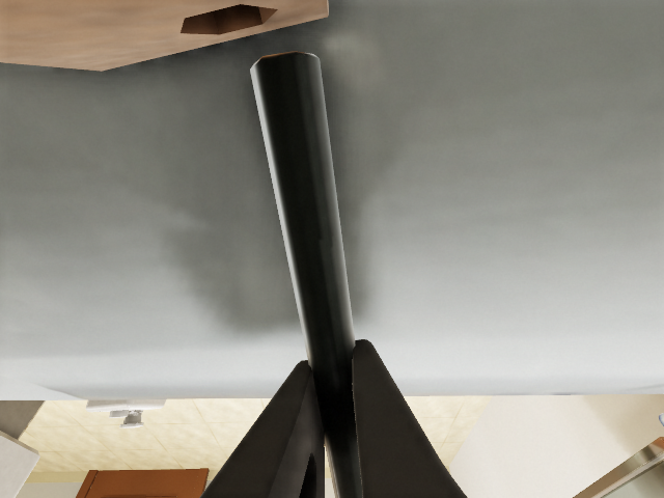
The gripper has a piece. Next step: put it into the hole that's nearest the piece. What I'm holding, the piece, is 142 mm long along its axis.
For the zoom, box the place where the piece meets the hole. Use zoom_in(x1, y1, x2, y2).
zoom_in(150, 0, 490, 340)
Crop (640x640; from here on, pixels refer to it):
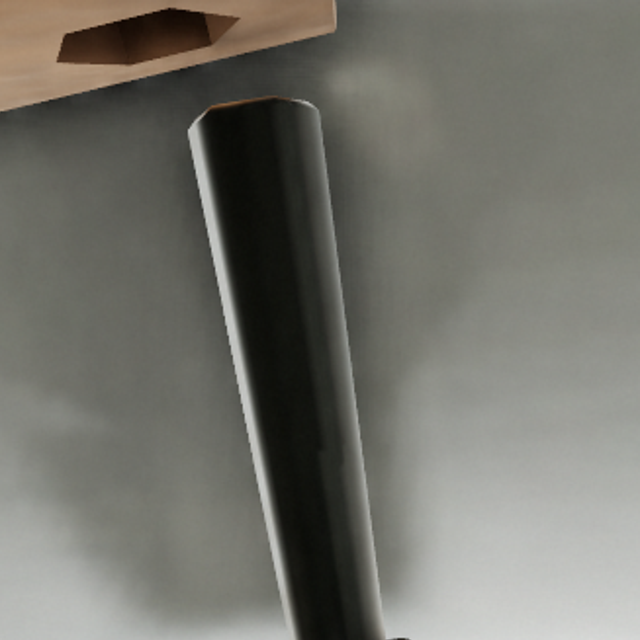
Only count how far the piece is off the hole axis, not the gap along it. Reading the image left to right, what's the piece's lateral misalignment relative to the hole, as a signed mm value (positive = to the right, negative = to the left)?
+5.2 mm
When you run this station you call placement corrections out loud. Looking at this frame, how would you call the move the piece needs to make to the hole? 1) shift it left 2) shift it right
1
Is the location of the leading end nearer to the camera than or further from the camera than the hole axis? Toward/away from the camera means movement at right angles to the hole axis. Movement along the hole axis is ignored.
further
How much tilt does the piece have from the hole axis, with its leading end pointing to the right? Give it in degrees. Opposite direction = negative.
4.3
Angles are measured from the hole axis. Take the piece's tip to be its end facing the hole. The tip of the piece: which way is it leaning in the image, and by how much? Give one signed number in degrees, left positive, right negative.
-4.3°
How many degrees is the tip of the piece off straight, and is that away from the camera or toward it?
4.2°, away from the camera
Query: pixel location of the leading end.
(251,110)
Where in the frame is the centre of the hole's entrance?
(147,40)
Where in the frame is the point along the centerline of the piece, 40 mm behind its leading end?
(332,606)
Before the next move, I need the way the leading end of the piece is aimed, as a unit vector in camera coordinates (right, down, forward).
[-0.13, -0.92, -0.37]
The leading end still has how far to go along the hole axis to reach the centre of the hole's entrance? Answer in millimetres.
4.0 mm
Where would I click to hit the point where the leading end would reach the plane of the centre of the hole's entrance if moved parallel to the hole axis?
(234,38)
